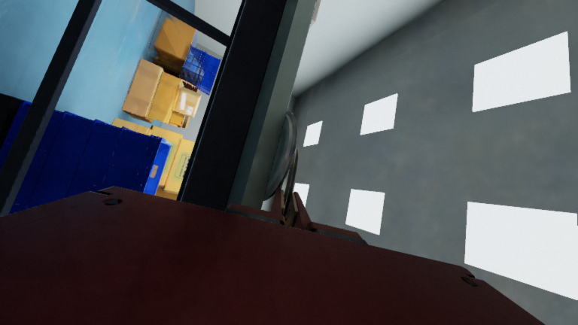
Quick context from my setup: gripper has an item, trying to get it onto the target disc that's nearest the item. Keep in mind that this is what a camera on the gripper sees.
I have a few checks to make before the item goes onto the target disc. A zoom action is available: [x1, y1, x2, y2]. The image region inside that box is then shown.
[110, 45, 390, 325]
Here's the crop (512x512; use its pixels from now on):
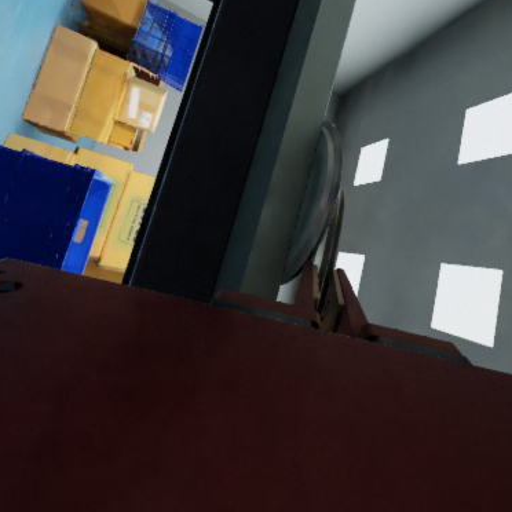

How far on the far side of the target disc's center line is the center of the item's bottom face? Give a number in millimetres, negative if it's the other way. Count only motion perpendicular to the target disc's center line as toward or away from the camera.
-3.5

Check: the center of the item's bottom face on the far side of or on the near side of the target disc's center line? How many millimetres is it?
near side, 3.5 mm

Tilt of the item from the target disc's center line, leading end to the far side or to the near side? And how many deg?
far side, 23°

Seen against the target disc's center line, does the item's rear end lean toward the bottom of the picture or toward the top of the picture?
up

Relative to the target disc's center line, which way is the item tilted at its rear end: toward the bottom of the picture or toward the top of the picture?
up

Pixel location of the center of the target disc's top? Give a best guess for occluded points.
(295, 201)

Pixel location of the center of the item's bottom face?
(312, 264)

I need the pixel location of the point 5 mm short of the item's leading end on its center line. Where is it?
(321, 266)

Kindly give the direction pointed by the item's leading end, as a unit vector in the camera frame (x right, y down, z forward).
[-0.96, -0.25, -0.09]

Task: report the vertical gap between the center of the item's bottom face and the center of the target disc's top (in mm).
19.7 mm

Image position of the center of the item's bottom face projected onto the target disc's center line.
(325, 211)

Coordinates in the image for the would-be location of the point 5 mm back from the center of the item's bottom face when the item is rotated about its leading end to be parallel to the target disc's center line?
(320, 266)

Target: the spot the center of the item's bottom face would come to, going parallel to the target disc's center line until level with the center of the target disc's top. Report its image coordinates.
(281, 257)
